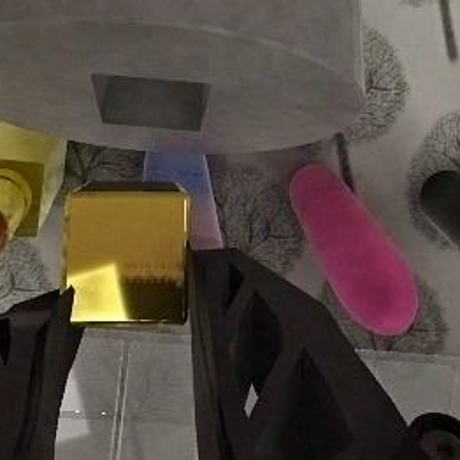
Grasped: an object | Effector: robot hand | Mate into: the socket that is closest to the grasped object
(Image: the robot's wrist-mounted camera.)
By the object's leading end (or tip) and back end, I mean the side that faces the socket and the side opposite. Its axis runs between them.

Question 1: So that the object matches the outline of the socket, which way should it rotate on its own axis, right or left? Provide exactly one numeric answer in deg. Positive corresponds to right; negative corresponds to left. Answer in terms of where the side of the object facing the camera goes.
-1
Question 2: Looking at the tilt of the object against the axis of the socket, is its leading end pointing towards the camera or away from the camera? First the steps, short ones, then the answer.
If it were straight, the object would be seen about 80° from end-on
It's seen about 93° from end-on
Its back end leans 93 - 80 = 13° away from the camera, so its leading end points towards the camera
=> towards
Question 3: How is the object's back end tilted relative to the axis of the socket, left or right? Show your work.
Leading end at (131, 185)
20 mm back along its center line: (126, 296)
If it were straight, that would be at (118, 298)
The difference has a component of 8.1 px right
At about 5.42 px/mm, that's 8.1 / 5.42 = 1.5 mm
Its back end leans asin(1.5 / 20) = 4° that way, so its leading end points left
=> right
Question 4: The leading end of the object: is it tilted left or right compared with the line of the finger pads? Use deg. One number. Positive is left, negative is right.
-2
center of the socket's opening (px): (151, 105)
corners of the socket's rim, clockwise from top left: (90, 73), (212, 83), (199, 131), (102, 123)
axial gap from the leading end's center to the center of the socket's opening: 16.3 mm
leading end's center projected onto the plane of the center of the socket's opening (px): (140, 104)
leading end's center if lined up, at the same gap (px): (142, 186)
